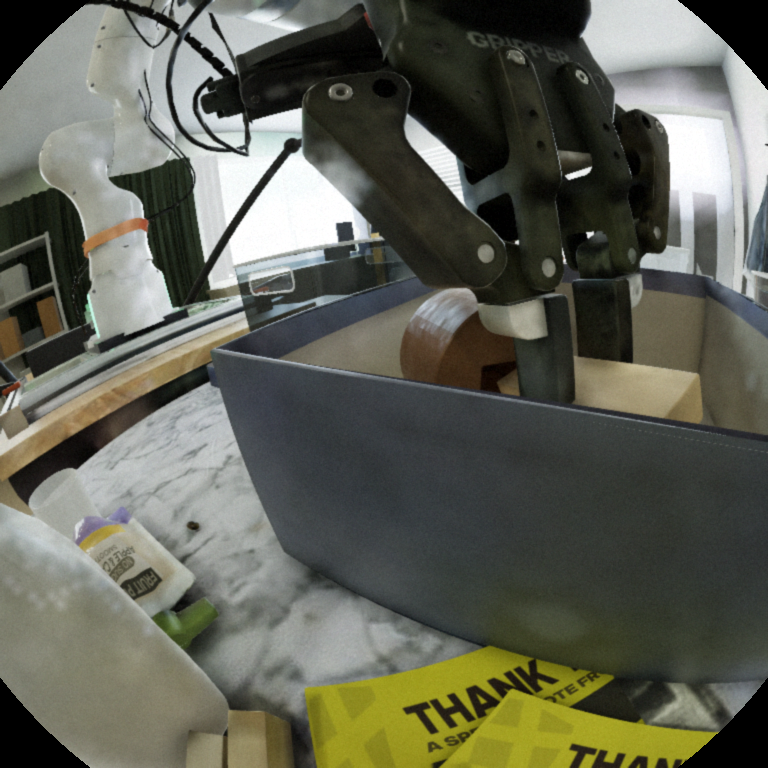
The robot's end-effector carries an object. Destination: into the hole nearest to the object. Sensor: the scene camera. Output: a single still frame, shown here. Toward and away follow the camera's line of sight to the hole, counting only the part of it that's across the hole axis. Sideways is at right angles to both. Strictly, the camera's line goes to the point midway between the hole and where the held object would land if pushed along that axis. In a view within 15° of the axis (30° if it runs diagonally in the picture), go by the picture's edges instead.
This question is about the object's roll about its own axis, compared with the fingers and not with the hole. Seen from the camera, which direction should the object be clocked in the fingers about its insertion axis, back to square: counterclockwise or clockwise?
clockwise
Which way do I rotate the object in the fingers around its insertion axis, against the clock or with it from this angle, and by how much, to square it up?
With the clock, 14°
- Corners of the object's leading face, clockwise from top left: (495,381), (539,351), (550,380), (508,411)
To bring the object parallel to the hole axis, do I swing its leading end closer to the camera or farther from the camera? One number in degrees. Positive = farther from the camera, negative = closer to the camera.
-10
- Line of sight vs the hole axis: 42°
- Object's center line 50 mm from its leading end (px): (612,403)
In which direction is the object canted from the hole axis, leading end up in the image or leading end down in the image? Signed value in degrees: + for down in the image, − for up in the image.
+10
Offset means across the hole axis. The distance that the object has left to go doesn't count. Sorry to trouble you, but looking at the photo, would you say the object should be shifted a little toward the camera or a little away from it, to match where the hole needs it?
toward
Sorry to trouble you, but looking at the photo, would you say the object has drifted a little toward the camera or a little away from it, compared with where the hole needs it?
away
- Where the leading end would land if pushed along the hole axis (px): (516,376)
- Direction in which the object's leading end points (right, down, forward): [-0.19, -0.15, 0.97]
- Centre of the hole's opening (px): (506,379)
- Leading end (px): (524,381)
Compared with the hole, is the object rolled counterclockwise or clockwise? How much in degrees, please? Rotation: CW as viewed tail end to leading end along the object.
Counterclockwise, 23°
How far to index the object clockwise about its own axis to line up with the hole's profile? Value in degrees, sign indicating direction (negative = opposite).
+23
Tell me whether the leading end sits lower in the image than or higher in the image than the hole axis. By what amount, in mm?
Higher, 3.5 mm
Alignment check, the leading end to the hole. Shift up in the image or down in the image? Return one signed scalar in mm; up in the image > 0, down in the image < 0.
-3.5
